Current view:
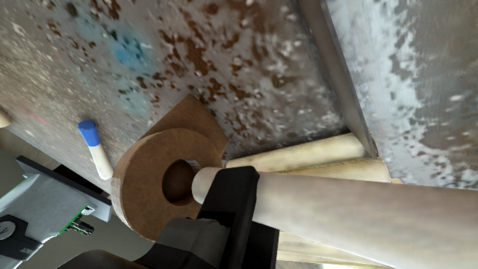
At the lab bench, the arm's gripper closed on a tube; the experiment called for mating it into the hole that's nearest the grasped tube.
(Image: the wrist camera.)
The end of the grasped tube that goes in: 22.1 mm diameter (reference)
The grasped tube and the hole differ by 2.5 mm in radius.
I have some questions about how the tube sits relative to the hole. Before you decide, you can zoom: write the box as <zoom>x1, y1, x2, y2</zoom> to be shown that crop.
<zoom>80, 29, 320, 269</zoom>
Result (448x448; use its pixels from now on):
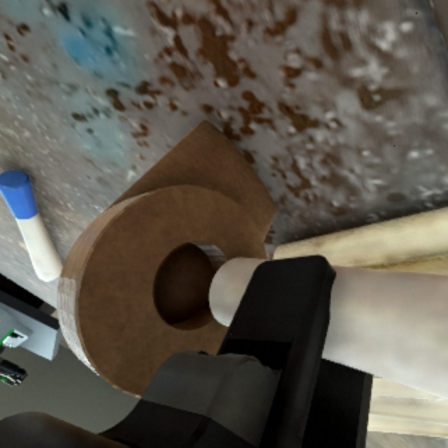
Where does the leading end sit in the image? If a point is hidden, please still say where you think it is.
(236, 290)
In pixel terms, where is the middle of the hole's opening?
(196, 284)
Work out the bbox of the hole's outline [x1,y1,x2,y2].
[153, 240, 231, 330]
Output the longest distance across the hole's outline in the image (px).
92 px
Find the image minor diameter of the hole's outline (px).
76 px
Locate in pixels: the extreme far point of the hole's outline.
(231, 288)
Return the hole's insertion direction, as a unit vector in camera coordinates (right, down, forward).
[-0.75, 0.12, 0.65]
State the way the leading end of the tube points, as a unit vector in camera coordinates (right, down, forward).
[-0.76, 0.07, 0.65]
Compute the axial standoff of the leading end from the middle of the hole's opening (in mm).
4 mm
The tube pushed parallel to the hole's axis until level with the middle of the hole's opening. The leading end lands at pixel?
(229, 289)
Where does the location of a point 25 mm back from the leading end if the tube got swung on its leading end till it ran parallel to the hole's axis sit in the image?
(291, 298)
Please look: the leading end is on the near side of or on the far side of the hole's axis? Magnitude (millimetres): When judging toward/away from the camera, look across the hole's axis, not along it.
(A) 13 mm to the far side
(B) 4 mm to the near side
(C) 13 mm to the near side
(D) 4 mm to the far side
A
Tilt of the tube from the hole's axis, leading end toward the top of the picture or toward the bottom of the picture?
up
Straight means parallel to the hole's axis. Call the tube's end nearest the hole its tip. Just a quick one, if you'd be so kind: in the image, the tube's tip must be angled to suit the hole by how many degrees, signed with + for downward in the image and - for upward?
+2°
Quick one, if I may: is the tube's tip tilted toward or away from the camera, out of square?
Toward
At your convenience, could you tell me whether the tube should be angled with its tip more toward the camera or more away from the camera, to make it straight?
Away
